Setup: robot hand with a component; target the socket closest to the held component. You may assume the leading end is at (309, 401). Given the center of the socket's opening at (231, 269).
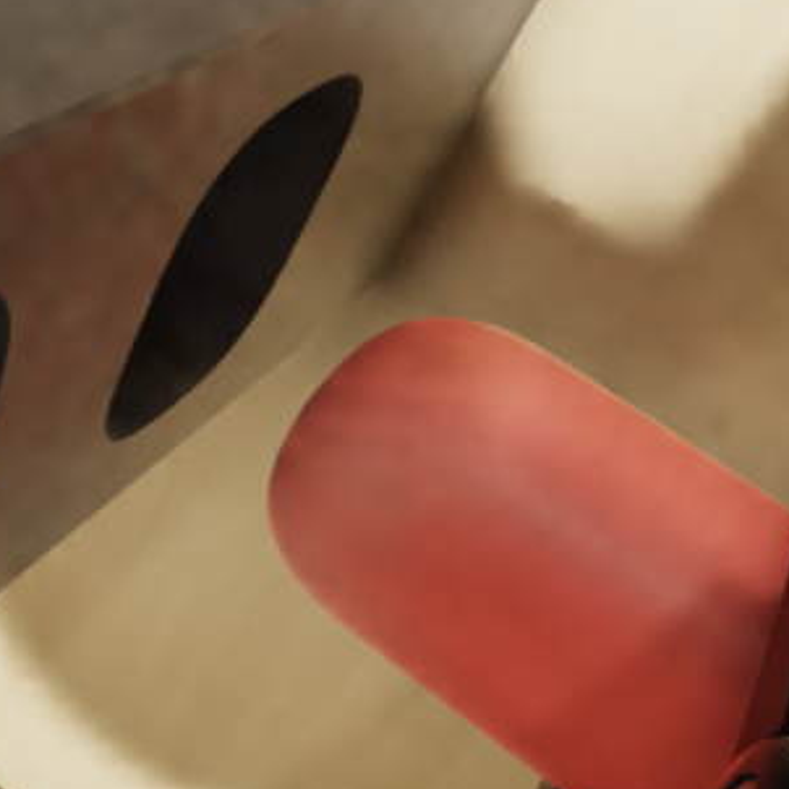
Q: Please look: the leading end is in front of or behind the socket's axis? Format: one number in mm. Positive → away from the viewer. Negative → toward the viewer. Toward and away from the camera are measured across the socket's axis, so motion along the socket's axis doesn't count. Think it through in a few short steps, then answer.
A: Leading end at (309, 401), socket at (231, 269)
Gap along the axis ≈ 10.9 mm
Pushed straight in, it lands at (217, 327)
Its miss has a component of 25.8 px away from the viewer
Scale that way ≈ 2.98 px/mm
Offset = 25.8 / 2.98 = 8.7 mm
Answer: 8.7
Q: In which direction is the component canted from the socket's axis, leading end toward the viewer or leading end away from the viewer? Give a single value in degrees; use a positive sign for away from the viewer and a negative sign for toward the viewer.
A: -4
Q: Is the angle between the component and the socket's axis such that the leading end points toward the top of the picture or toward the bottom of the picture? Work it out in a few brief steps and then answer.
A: Leading end at (309, 401)
30 mm back along its center line: (571, 588)
If it were straight, that would be at (563, 604)
The difference has a component of 17.8 px toward the top of the picture
At about 10.73 px/mm, that's 17.8 / 10.73 = 1.7 mm
Its rear end leans asin(1.7 / 30) = 3° that way, so its leading end points toward the bottom of the picture
Answer: down
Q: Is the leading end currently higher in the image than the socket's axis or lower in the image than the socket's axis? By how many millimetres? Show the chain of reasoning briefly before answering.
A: Leading end at (309, 401), socket at (231, 269)
Gap along the axis ≈ 10.9 mm
Pushed straight in, it lands at (217, 327)
Its miss has a component of 53.1 px toward the bottom of the picture
Scale that way ≈ 11.28 px/mm
Offset = 53.1 / 11.28 = 4.7 mm
Answer: 4.7 mm lower
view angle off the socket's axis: 75 degrees
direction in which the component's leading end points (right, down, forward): [-0.81, -0.58, -0.08]
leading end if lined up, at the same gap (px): (330, 349)
